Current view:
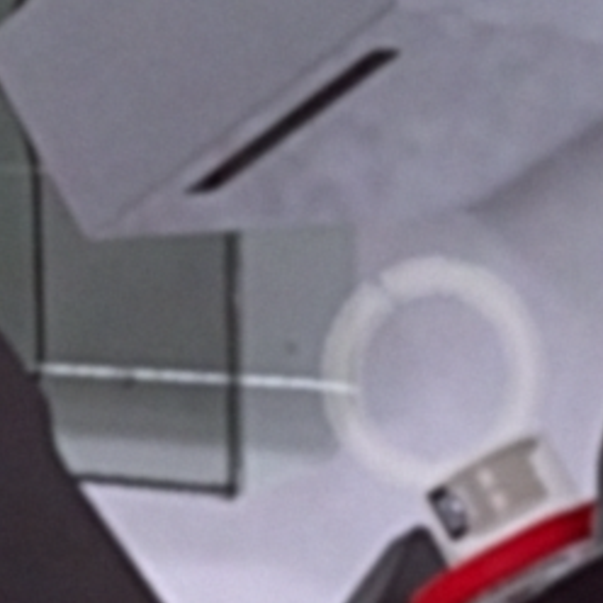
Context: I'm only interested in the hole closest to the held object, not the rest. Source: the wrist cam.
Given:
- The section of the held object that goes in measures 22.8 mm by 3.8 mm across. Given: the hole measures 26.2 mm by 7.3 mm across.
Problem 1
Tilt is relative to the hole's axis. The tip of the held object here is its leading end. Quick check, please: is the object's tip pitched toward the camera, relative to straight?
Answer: No
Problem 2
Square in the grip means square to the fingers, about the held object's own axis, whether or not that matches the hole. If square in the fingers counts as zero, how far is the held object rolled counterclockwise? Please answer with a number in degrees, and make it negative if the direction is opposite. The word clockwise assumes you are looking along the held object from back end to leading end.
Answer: -5
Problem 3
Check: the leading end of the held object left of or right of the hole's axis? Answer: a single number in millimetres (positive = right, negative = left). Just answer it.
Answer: 0.0
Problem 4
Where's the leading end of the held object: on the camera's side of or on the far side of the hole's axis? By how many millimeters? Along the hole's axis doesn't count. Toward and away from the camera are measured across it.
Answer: 0.0 mm
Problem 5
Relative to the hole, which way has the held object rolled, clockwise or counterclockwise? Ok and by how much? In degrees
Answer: 6 degrees clockwise
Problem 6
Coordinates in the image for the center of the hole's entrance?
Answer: [290, 123]
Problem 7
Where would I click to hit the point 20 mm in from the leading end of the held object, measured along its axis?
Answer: [474, 451]
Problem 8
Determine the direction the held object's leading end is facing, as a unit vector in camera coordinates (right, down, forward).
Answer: [-0.47, -0.86, 0.20]
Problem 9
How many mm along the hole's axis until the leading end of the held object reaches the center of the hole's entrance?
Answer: 18.0 mm
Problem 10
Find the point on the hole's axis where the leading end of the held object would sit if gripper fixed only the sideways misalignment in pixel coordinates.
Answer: [378, 278]
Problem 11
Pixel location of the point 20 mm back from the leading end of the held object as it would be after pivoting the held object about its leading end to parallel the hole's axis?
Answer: [478, 452]
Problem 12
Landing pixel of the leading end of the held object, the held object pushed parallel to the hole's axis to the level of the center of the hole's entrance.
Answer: [290, 123]
